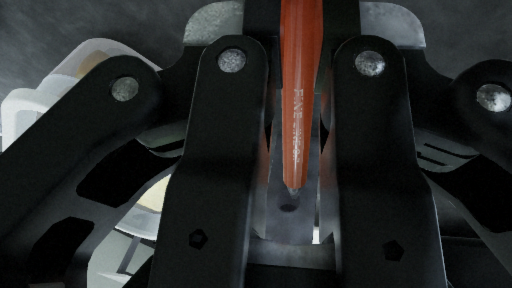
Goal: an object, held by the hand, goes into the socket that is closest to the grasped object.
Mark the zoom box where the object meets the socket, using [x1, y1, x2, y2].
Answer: [240, 150, 340, 250]
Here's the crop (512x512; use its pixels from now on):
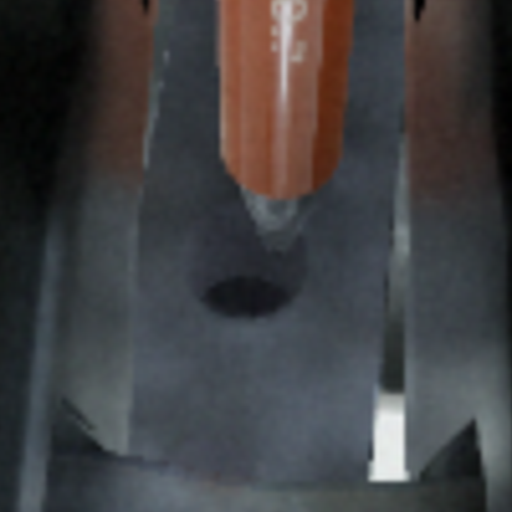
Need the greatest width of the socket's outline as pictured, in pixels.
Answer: 129 px
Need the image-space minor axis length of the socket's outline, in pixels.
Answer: 118 px
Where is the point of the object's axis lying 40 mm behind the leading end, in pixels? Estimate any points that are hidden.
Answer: (284, 47)
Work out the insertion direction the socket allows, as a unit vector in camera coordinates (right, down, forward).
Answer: [0.09, 0.56, 0.82]
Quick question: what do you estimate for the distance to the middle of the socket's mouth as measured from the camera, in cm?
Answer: 19.2 cm
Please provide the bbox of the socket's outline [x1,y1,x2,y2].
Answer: [180, 200, 308, 318]
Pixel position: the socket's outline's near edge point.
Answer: (244, 318)
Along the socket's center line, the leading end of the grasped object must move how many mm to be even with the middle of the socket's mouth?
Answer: 1 mm
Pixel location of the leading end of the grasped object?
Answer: (277, 254)
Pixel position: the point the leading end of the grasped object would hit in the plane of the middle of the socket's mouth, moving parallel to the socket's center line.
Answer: (277, 258)
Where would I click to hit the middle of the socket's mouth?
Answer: (244, 258)
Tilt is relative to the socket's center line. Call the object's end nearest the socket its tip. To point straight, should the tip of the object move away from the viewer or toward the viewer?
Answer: away
